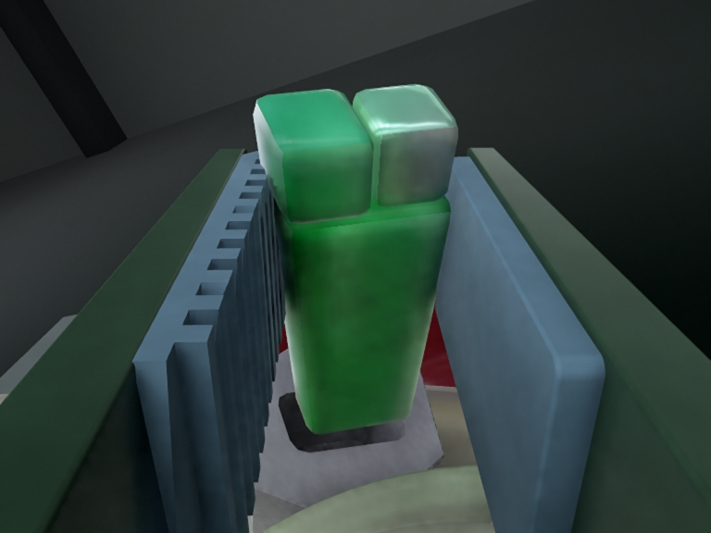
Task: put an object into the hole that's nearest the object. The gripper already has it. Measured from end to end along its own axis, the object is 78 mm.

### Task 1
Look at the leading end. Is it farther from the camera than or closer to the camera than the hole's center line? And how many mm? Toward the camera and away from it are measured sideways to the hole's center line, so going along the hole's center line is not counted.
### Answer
1 mm farther

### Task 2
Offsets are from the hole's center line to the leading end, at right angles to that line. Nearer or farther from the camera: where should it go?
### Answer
nearer

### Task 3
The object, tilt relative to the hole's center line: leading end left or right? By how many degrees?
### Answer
6° right
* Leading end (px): (352, 408)
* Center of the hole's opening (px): (342, 416)
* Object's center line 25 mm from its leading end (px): (356, 351)
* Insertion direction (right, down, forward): [-0.13, 0.58, 0.80]
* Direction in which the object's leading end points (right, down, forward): [-0.03, 0.59, 0.81]
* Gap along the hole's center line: 3 mm
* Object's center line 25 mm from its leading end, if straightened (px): (371, 351)
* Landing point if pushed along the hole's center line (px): (350, 414)
